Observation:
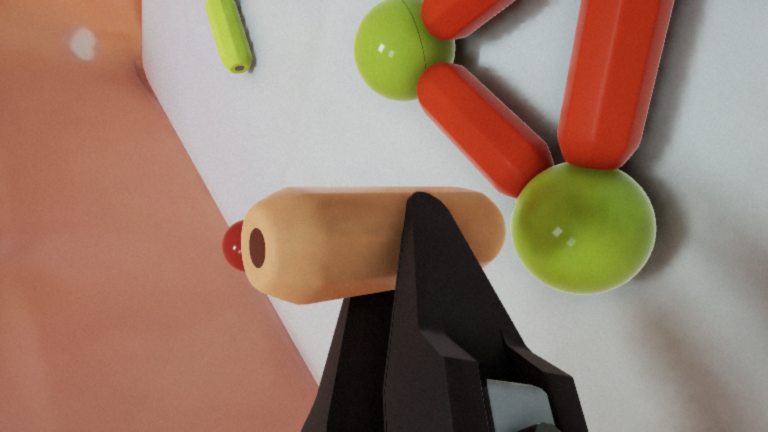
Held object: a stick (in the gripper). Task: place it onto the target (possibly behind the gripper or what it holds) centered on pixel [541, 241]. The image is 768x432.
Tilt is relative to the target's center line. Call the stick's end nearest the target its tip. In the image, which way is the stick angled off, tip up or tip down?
Tip down
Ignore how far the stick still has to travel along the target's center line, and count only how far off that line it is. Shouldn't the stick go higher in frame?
No
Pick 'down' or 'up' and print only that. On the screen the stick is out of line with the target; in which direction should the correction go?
down
